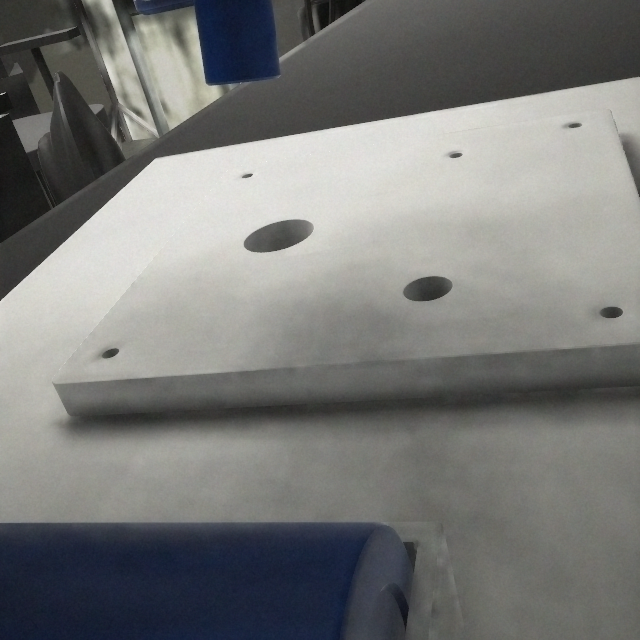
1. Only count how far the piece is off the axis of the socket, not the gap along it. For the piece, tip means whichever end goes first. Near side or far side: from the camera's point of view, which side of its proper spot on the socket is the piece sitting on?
Near side

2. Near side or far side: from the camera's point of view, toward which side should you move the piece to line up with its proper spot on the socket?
Far side

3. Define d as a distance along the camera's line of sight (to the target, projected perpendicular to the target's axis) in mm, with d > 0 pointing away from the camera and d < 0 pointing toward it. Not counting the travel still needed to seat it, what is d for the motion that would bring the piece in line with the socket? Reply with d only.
1.6

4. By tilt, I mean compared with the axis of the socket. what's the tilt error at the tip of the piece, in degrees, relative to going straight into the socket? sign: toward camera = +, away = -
+10°

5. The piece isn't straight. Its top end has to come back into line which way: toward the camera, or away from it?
toward

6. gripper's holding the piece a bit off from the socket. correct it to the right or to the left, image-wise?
to the left

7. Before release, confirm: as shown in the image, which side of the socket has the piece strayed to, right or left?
Right

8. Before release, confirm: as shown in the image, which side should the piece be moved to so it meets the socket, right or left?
Left

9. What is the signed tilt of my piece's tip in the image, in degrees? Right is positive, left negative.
-9°
